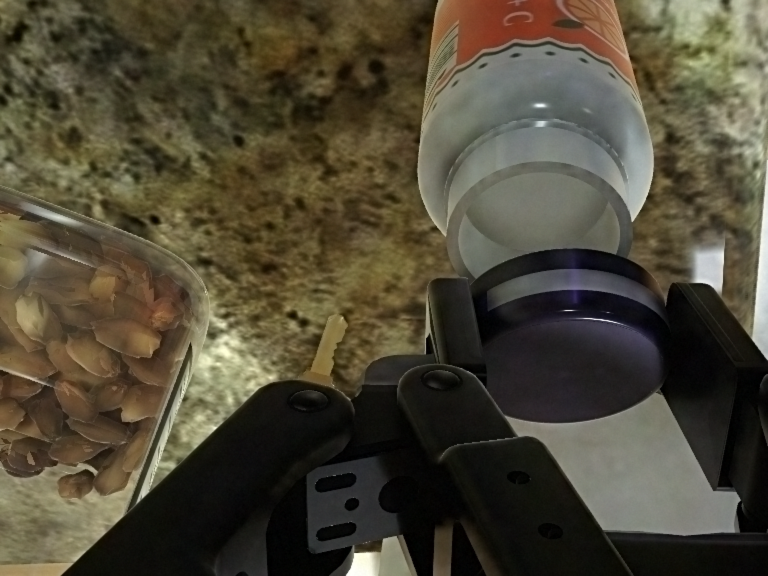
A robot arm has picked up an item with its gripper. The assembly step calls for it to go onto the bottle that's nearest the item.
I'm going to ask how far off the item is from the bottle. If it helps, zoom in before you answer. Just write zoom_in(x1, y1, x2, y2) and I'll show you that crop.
zoom_in(320, 100, 700, 480)
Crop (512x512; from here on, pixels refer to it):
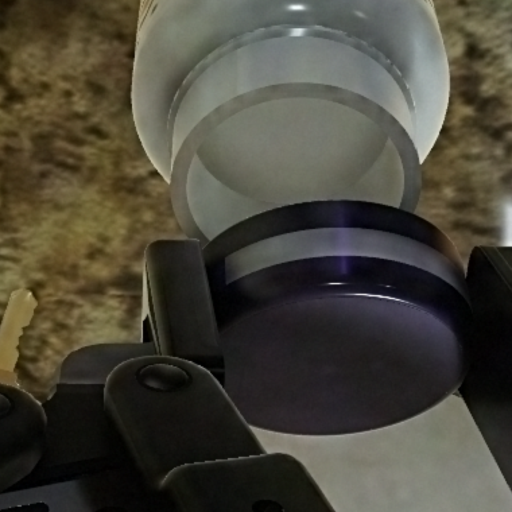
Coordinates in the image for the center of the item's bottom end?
(321, 285)
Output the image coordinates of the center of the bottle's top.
(294, 189)
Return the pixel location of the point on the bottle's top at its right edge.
(422, 177)
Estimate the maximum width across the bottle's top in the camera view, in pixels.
253 px
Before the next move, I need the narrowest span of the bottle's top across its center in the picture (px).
198 px
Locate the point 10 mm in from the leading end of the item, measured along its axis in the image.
(327, 342)
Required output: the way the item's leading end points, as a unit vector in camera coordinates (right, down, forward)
[0.04, -0.79, 0.61]
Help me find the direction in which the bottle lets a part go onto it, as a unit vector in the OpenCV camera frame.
[0.09, -0.63, 0.77]
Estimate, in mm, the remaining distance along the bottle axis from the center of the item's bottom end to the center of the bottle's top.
7.6 mm
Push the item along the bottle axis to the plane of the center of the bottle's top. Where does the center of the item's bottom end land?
(318, 251)
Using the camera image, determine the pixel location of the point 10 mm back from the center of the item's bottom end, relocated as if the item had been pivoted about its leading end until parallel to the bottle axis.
(325, 332)
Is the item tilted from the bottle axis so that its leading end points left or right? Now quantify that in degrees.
Left, 0.7°
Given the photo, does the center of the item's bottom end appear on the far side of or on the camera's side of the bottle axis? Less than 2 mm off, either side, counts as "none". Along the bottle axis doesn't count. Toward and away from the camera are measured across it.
Far side
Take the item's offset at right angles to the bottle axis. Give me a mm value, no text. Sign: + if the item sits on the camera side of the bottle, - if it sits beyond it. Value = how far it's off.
-12.1
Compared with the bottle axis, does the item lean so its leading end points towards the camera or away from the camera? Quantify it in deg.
Towards, 13.5°
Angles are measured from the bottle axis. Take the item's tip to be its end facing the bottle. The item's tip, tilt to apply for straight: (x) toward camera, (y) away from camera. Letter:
y
